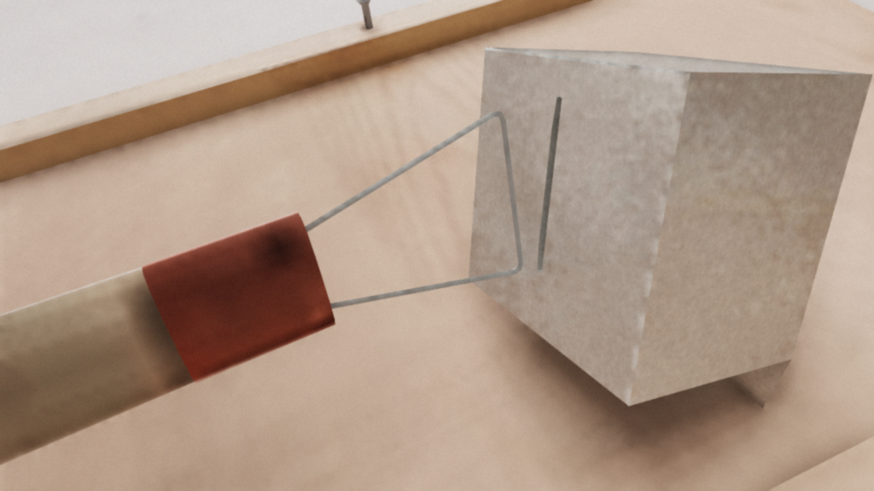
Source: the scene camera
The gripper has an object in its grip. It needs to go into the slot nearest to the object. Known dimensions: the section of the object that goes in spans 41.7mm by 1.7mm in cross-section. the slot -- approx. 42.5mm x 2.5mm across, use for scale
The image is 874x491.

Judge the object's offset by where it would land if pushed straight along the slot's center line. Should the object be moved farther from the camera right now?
No
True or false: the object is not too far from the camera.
False
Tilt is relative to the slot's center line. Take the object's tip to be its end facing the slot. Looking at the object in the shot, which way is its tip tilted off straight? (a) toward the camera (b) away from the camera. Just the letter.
a
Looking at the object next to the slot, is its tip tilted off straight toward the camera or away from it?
Its tip is tilted off toward the camera.
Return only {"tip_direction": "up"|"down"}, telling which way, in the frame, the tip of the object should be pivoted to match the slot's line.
{"tip_direction": "down"}
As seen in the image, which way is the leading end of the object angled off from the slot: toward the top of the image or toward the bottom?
top
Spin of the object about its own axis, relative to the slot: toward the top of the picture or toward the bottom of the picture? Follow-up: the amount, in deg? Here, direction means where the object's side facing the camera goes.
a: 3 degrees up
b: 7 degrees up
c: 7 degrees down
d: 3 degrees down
d
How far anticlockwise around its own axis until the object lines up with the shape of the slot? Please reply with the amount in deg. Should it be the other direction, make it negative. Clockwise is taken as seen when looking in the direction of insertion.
3
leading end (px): (515, 194)
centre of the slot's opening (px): (548, 188)
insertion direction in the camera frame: [0.90, -0.11, 0.42]
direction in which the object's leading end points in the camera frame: [0.89, -0.35, 0.30]
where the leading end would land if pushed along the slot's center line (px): (544, 191)
